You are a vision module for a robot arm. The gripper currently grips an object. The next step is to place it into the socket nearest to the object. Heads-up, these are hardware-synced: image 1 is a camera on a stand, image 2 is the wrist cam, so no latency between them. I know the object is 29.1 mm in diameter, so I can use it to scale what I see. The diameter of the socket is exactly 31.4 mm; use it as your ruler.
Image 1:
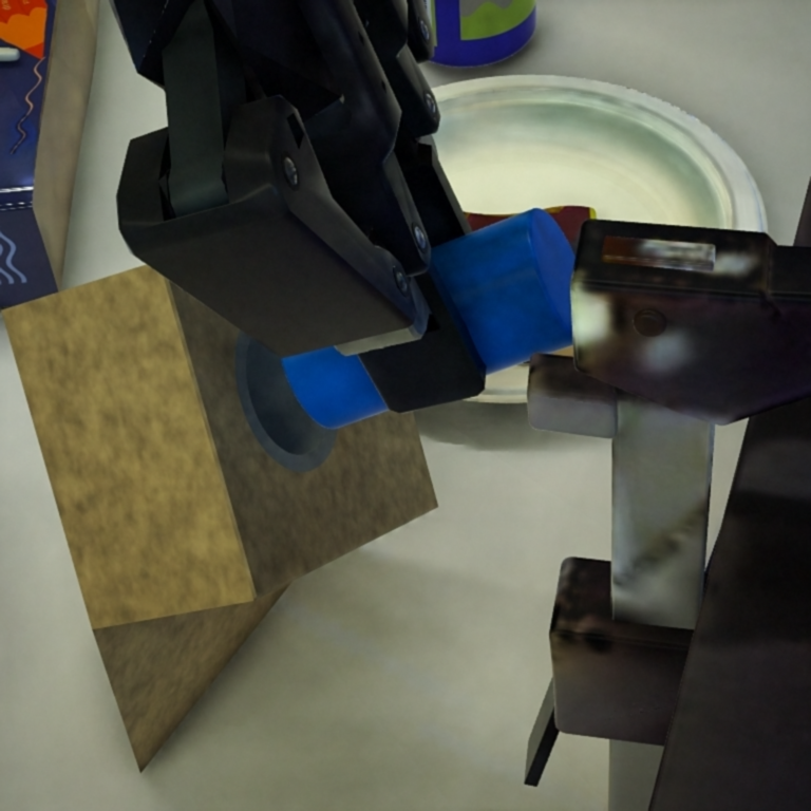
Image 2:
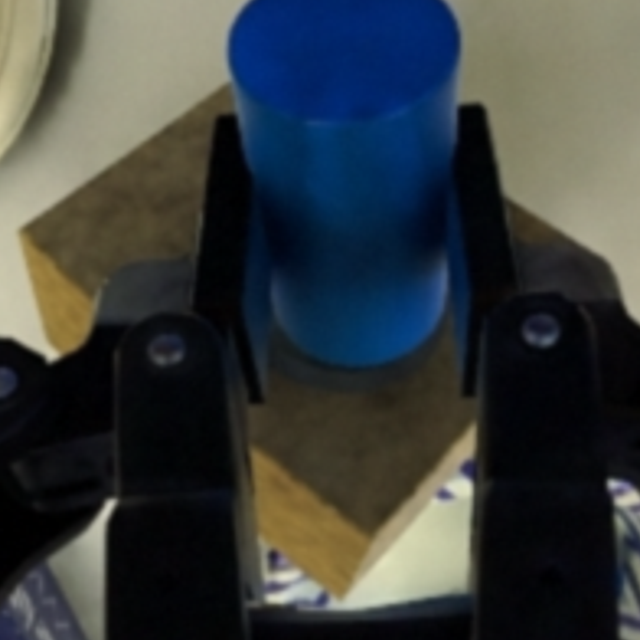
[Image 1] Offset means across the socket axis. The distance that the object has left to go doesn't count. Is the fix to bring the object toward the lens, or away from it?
Away from the lens, 4.9 mm.
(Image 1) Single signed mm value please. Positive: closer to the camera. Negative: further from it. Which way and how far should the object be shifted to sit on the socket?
-4.9
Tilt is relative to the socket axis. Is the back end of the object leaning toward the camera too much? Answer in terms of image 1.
No
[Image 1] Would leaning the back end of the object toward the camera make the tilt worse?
No
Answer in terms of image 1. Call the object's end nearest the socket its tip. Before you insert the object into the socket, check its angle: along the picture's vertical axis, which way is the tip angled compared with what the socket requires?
Down
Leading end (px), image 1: [312, 366]
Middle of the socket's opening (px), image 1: [289, 386]
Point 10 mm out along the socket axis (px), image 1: [325, 376]
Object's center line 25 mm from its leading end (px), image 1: [412, 329]
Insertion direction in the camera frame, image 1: [-0.84, 0.20, 0.50]
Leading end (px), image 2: [359, 292]
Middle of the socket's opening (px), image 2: [341, 295]
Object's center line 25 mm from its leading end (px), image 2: [352, 205]
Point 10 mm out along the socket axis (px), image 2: [348, 266]
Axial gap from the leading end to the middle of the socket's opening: 1.04 cm
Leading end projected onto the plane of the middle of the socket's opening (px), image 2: [351, 322]
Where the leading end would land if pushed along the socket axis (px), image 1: [274, 376]
